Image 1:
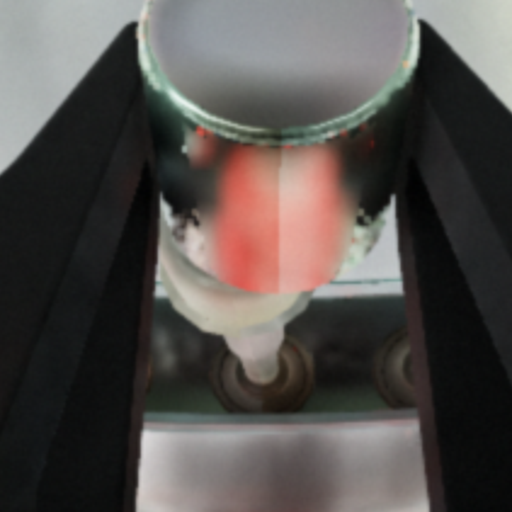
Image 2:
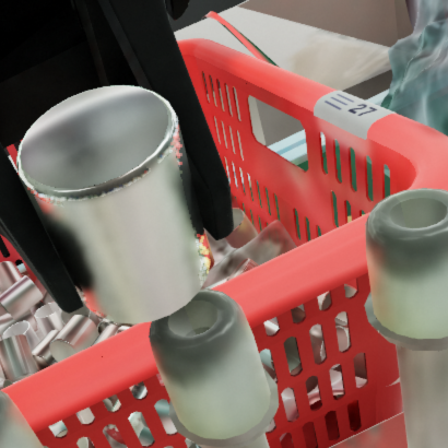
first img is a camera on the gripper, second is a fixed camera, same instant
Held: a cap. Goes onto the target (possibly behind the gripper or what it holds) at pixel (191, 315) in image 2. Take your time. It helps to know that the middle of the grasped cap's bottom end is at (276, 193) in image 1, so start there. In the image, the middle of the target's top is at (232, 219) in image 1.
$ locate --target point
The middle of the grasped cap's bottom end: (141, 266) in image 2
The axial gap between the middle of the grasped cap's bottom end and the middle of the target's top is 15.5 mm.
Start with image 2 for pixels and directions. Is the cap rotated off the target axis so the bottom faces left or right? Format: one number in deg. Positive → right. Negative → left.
-1
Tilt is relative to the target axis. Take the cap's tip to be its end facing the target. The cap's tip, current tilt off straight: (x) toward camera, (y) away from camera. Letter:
y
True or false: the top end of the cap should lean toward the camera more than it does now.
False
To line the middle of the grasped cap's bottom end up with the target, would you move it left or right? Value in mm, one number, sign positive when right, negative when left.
5.7
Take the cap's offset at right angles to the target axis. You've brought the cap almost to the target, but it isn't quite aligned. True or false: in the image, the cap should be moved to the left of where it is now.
False
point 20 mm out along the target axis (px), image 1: (224, 178)
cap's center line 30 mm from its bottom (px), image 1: (278, 35)
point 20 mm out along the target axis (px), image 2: (162, 236)
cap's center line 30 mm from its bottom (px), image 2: (96, 145)
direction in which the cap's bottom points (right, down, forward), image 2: [0.30, 0.63, 0.72]
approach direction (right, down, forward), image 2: [0.36, 0.77, 0.53]
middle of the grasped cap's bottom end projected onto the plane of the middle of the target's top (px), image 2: (165, 325)
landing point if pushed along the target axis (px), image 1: (276, 223)
